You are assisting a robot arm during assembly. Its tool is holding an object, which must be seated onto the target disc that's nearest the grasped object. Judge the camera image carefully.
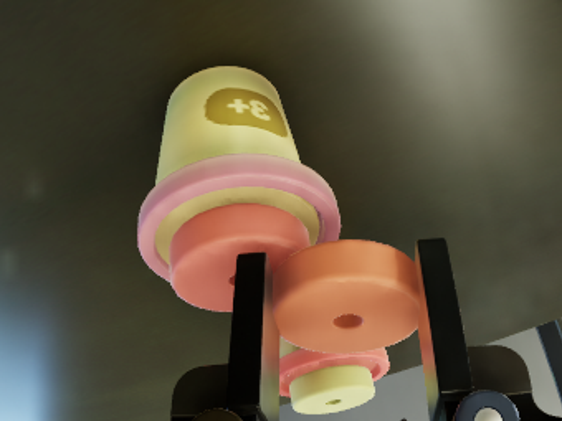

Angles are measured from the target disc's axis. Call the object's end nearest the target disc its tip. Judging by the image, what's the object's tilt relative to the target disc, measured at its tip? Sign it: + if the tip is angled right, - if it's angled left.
9°
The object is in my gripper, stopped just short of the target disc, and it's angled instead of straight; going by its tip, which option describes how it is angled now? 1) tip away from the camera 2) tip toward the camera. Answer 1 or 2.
1
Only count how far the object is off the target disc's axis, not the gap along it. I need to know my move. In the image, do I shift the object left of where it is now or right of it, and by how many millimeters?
Left of it, 25.2 mm
